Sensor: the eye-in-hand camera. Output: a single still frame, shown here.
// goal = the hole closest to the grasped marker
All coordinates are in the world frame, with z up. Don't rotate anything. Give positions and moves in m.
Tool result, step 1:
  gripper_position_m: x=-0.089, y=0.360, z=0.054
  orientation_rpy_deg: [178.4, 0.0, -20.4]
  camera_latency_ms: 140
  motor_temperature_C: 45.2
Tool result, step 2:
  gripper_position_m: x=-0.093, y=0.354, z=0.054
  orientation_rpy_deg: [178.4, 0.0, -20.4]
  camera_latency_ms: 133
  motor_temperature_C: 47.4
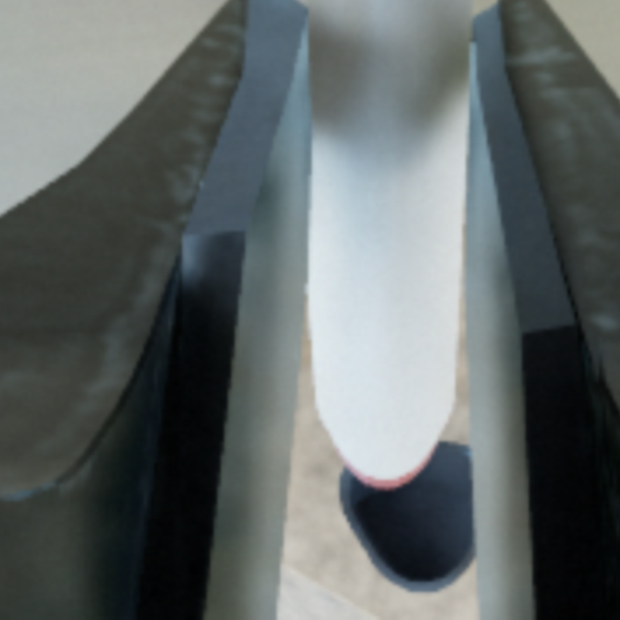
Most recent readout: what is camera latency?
133 ms

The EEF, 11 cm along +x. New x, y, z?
x=0.017, y=0.354, z=0.054

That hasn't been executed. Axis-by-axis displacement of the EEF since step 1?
x=-0.004, y=-0.006, z=0.000
